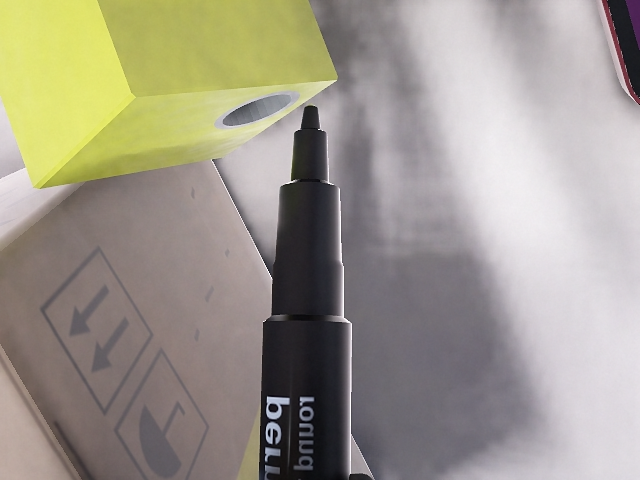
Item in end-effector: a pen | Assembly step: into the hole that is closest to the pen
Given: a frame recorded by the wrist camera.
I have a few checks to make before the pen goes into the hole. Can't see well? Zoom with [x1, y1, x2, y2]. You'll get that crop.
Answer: [200, 30, 490, 320]
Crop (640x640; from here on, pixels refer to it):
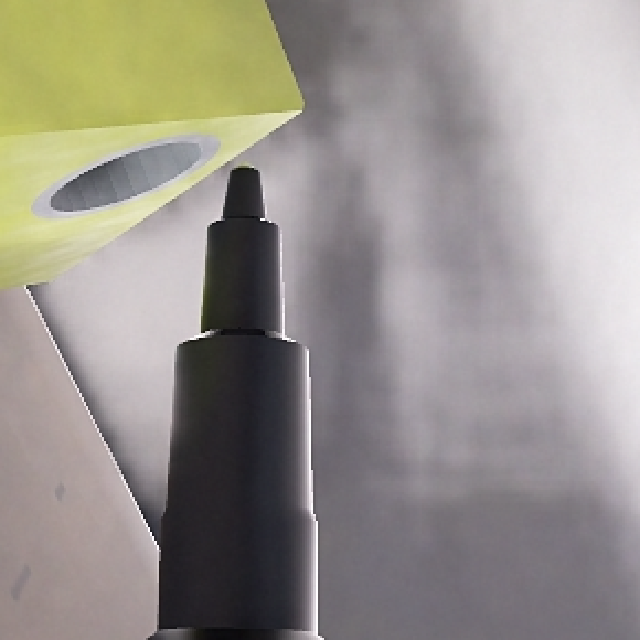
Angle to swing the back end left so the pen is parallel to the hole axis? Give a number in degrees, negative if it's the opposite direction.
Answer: -21
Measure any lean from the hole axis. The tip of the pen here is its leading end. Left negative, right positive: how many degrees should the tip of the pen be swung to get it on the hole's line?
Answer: -21°
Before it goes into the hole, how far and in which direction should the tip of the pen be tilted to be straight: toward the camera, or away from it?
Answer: 8° toward the camera
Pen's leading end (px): [245, 160]
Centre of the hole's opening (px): [126, 177]
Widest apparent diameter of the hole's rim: 162 px
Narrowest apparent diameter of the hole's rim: 42 px
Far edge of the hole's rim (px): [136, 195]
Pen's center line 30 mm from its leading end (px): [238, 550]
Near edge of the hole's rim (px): [115, 158]
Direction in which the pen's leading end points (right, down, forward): [0.01, -0.99, 0.17]
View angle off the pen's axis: 69°
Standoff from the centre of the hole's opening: 2 mm
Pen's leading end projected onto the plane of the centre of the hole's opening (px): [236, 136]
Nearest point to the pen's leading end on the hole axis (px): [135, 201]
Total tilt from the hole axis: 22°
